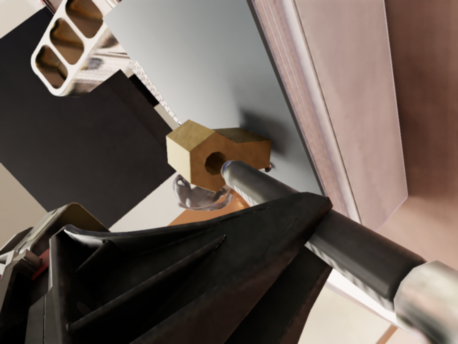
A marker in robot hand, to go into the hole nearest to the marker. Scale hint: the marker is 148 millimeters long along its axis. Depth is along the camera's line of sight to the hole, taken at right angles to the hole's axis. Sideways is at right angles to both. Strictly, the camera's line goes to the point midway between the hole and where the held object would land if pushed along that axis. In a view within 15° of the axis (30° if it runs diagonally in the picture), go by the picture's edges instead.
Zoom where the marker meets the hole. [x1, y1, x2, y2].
[120, 100, 280, 260]
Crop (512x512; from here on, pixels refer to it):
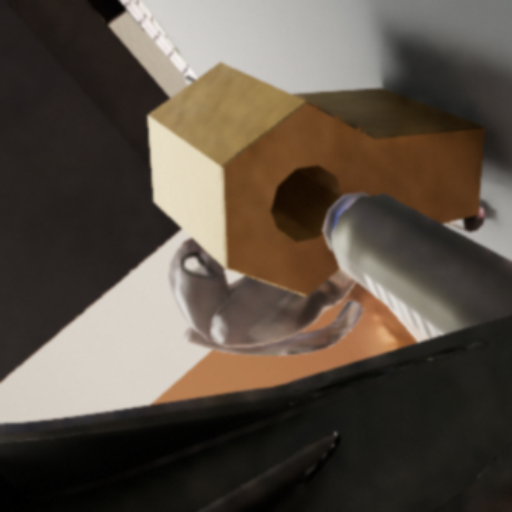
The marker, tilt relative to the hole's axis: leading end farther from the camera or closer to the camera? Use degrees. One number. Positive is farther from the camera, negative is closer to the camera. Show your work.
If it were straight, the marker would be seen about 37° from end-on
It's seen about 29° from end-on
Its back end leans 37 - 29 = 8° closer to the camera, so its leading end points farther from the camera
Answer: 8
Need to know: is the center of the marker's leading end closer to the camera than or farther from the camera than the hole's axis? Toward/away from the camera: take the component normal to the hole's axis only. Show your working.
Leading end at (351, 223), hole at (307, 204)
Gap along the axis ≈ 24.0 mm
Pushed straight in, it lands at (291, 185)
Its miss has a component of 23.6 px closer to the camera
Scale that way ≈ 4.09 px/mm
Offset = 23.6 / 4.09 = 5.8 mm
Answer: Closer
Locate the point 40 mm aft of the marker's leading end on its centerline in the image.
(466, 298)
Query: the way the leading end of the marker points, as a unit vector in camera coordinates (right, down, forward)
[-0.40, -0.27, 0.88]
